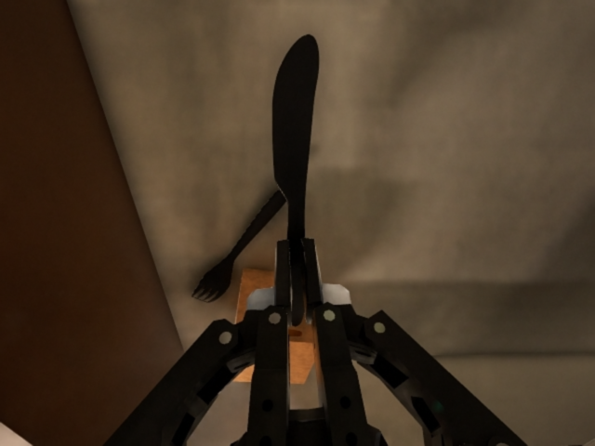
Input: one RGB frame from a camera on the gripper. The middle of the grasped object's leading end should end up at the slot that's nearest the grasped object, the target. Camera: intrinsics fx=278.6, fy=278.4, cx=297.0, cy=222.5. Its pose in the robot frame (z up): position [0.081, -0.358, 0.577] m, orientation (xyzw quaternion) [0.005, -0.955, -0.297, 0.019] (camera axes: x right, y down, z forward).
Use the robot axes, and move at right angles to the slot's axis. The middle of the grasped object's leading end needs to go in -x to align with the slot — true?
no

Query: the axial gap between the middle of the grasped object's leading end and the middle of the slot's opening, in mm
3.6 mm

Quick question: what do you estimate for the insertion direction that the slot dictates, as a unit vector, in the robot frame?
[0.20, 0.98, 0.00]

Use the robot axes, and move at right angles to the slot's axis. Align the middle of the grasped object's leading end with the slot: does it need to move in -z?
no

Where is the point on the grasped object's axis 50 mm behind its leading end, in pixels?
(295, 269)

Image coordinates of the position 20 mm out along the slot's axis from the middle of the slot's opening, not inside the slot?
(297, 313)

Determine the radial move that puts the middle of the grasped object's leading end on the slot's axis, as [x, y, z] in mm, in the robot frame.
[2.2, -0.4, 3.6]

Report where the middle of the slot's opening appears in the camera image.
(291, 332)

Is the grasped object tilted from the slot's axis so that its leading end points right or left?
right

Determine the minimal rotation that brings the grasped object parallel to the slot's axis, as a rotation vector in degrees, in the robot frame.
[-1, 0, -13]

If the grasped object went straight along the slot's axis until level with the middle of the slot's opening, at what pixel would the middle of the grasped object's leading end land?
(294, 328)

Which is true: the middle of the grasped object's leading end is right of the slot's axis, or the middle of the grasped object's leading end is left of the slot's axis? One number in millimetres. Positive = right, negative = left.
+1.0

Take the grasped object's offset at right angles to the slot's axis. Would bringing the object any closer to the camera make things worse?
No

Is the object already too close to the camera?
No

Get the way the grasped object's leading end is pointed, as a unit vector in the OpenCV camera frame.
[0.00, 0.83, 0.56]

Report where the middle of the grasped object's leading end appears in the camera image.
(295, 325)

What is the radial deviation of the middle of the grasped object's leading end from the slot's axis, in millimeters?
4.2 mm
